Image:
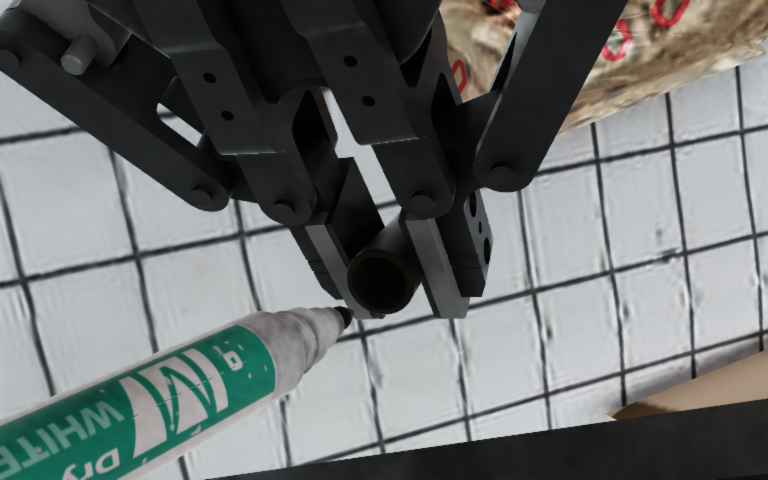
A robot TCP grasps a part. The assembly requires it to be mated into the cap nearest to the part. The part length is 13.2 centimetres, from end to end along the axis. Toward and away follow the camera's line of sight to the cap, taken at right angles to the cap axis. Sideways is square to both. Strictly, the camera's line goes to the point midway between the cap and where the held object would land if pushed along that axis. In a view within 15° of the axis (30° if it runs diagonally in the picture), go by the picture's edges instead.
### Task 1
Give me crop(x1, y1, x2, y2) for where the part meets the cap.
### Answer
crop(250, 170, 490, 410)
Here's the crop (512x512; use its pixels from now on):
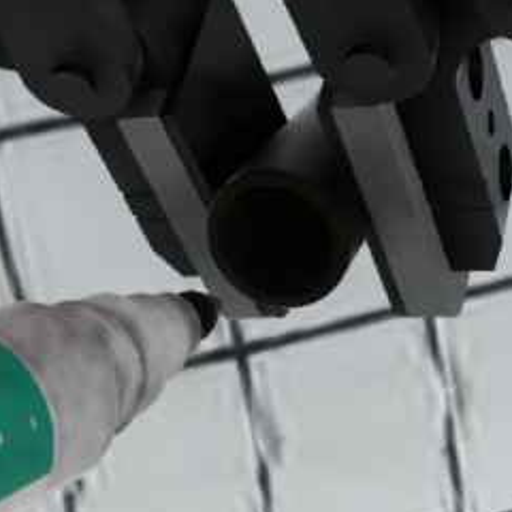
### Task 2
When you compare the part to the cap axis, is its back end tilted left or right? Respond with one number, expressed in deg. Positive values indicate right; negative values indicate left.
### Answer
-14
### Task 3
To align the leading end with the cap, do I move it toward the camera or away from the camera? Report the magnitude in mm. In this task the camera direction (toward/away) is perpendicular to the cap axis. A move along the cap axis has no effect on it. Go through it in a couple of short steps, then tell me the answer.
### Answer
Leading end at [216, 303], cap at [275, 242]
Gap along the axis ≈ 19.4 mm
Pushed straight in, it lands at [280, 222]
Its miss has a component of 18.7 px toward the camera
Scale that way ≈ 8.16 px/mm
Offset = 18.7 / 8.16 = 2.3 mm
So: 2.3 mm away
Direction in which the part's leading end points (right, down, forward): [0.49, -0.19, 0.85]
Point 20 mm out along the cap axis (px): [209, 327]
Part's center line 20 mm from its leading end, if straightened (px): [137, 404]
